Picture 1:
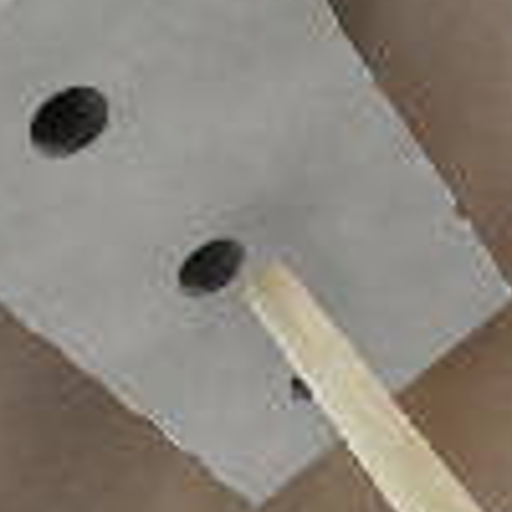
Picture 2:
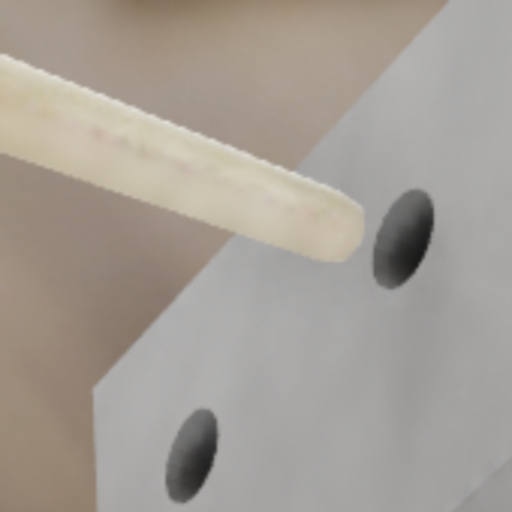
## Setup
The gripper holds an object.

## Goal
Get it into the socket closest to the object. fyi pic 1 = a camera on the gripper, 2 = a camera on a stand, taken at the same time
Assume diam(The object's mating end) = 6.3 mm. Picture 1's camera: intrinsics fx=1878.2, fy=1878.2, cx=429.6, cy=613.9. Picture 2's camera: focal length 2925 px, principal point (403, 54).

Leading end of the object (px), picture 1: (260, 274)
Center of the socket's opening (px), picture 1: (211, 267)
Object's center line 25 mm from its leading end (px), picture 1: (382, 437)
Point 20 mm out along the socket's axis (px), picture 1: (303, 391)
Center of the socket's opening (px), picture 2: (402, 238)
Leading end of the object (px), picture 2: (355, 236)
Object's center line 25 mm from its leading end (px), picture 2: (71, 129)
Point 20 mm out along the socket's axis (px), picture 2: (187, 157)
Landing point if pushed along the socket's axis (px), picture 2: (423, 261)
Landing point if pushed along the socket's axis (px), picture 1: (230, 235)
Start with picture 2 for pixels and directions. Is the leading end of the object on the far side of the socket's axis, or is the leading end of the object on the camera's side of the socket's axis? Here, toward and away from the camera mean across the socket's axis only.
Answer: Camera's side
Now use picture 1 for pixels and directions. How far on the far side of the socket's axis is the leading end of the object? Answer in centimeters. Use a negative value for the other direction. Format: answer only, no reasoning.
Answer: -0.24
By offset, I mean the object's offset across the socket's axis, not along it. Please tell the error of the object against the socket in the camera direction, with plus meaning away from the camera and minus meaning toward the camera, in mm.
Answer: -2.4 mm
